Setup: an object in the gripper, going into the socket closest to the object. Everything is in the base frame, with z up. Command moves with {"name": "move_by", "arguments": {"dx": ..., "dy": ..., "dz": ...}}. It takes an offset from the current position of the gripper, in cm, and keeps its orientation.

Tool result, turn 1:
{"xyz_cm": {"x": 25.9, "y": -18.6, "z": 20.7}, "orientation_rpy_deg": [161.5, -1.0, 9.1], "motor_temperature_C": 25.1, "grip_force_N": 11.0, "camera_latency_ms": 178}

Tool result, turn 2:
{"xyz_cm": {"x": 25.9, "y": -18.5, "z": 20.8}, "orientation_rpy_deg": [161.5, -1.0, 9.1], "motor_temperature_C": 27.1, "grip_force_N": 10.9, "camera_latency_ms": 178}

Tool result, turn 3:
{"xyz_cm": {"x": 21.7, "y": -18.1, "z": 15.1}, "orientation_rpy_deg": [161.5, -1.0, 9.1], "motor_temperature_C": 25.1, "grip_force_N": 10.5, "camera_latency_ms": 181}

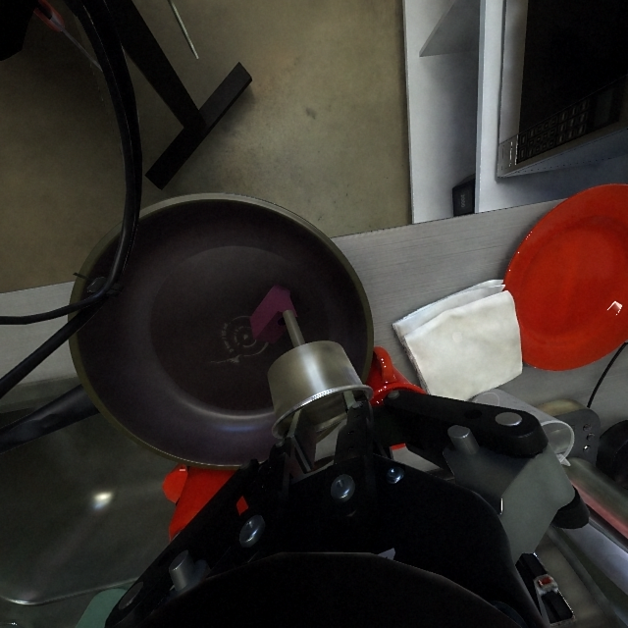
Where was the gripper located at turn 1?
{"x": 25.9, "y": -18.6, "z": 20.7}
